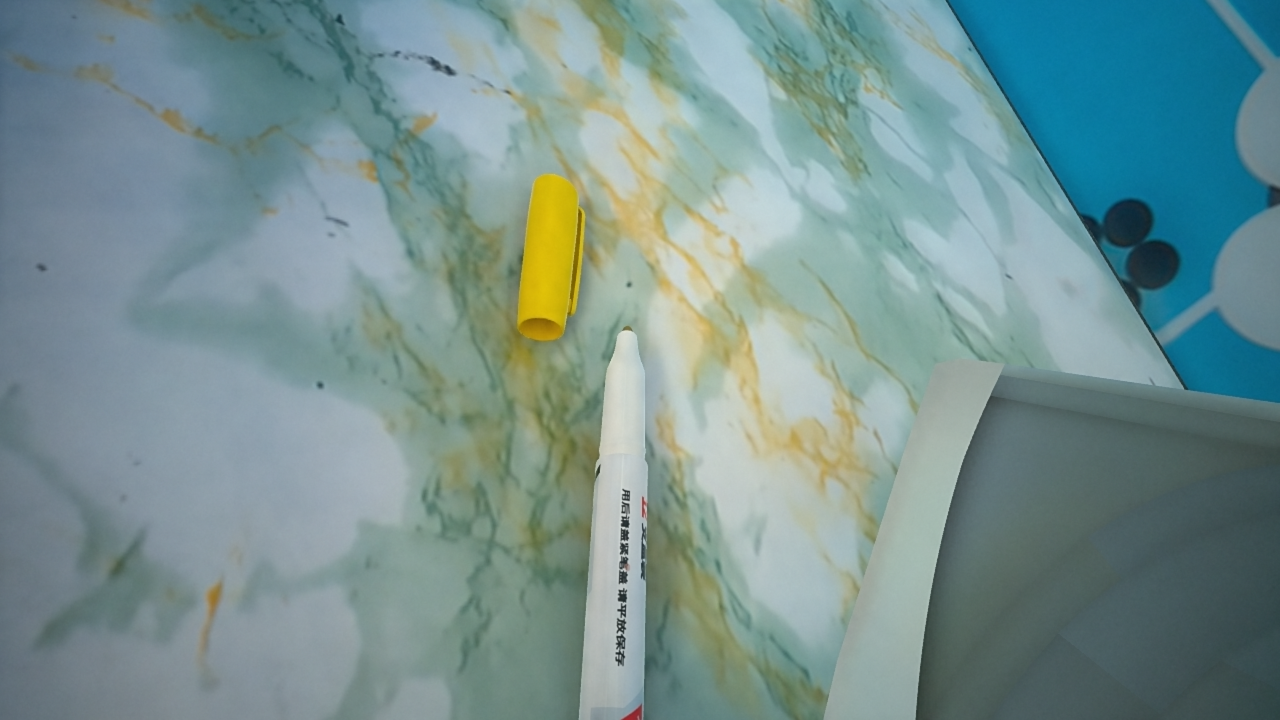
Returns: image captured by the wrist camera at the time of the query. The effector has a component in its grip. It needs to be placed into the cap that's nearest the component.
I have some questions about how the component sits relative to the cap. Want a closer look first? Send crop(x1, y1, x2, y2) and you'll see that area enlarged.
crop(450, 220, 760, 530)
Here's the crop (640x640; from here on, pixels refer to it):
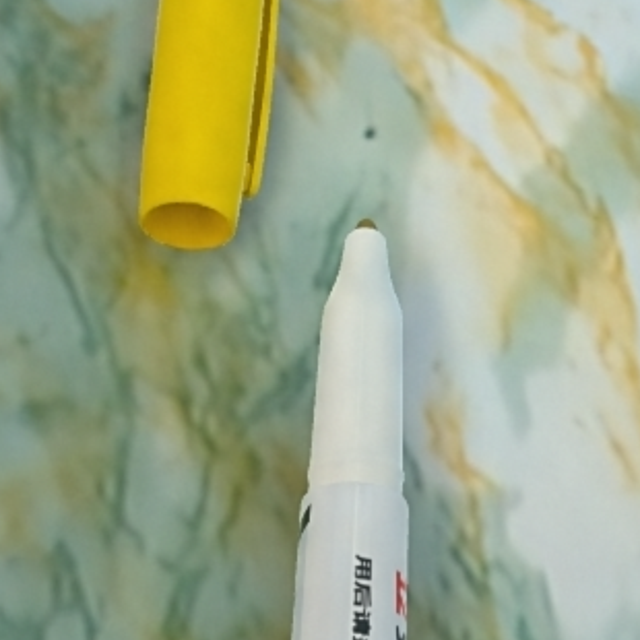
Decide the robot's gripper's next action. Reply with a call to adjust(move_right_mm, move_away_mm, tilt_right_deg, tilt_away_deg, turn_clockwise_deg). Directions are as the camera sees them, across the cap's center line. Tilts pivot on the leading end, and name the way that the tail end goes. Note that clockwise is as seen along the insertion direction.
adjust(-19.0, 7.8, 0, 3, 0)
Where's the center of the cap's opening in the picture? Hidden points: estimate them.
[187, 226]
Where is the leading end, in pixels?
[366, 219]
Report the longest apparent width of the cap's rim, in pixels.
86 px
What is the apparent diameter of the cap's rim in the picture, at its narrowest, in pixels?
45 px
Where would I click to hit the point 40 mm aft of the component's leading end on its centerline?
[351, 578]
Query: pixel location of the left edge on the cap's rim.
[144, 222]
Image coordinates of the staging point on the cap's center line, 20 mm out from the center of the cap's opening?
[169, 391]
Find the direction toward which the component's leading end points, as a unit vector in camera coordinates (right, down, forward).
[0.02, -0.84, 0.55]
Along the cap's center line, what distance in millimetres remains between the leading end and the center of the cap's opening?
2.3 mm
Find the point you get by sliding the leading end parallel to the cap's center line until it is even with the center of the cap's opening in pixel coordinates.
[367, 201]
